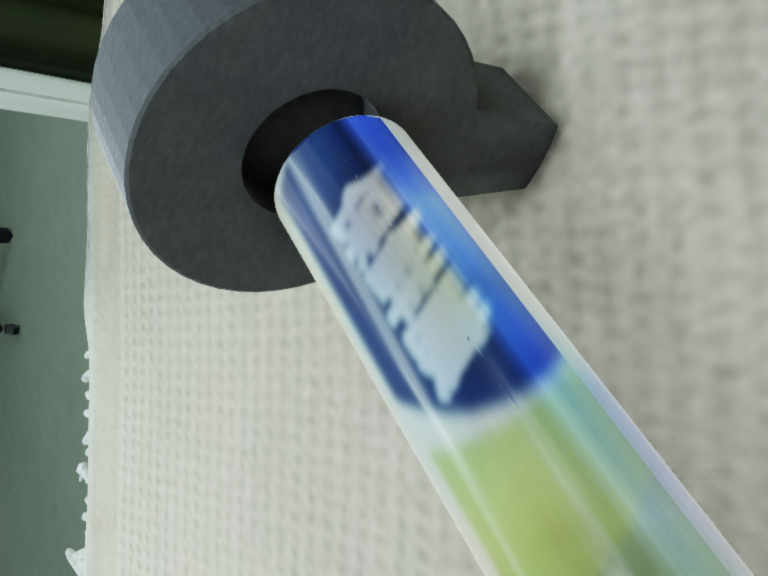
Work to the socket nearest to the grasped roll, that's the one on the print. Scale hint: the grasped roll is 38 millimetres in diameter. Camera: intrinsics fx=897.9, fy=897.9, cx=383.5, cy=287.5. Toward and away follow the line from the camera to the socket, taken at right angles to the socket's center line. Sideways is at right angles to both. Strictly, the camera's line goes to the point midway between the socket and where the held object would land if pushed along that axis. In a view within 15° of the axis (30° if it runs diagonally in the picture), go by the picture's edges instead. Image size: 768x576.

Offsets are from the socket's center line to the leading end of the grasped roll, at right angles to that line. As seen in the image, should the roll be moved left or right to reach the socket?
Left
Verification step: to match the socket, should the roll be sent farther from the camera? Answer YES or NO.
NO
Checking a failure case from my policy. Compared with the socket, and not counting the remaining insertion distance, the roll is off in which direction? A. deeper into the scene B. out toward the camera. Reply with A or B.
A
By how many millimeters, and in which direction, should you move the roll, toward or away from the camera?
3.1 mm toward the camera
